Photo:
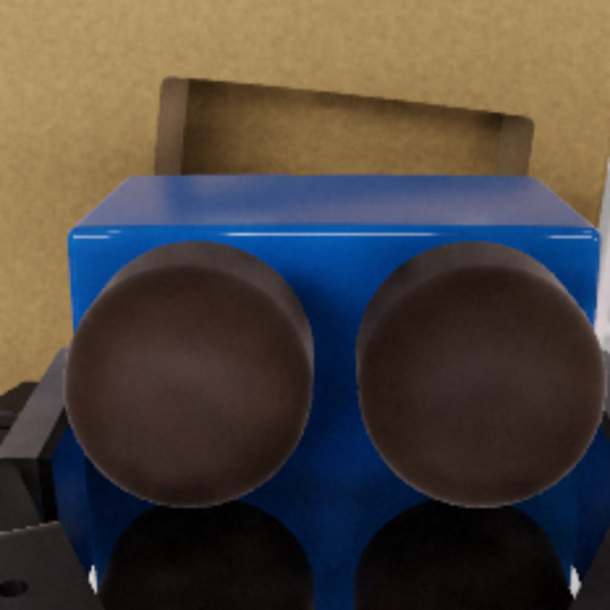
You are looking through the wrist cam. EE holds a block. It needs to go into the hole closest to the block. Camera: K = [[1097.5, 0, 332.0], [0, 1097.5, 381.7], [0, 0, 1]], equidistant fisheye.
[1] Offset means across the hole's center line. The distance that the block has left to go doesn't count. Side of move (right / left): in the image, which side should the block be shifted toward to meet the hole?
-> Left
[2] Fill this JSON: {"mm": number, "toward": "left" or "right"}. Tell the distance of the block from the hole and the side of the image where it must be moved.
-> {"mm": 0.8, "toward": "left"}
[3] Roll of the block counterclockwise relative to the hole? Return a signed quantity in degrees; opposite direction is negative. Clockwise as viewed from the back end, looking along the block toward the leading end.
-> 6
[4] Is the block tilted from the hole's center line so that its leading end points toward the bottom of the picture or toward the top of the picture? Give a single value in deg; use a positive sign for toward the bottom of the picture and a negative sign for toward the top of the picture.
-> -1
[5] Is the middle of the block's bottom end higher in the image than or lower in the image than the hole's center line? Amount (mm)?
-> Lower, 8.9 mm
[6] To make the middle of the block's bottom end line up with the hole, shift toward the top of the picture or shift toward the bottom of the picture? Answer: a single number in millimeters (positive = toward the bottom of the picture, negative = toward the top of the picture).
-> -8.9
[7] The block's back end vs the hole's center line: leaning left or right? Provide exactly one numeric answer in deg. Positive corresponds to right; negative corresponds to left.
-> 1
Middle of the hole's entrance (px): (328,276)
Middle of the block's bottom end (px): (332,373)
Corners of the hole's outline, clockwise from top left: (161,75), (535,118), (481,463), (137,427)
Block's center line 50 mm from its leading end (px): (334,521)
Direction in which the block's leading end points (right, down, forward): [-0.01, -0.34, 0.94]
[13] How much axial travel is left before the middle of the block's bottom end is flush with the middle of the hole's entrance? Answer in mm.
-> Hard to tell from nearly end-on: probably 22 to 42 mm. A side view would settle it.
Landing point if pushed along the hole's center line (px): (333,326)
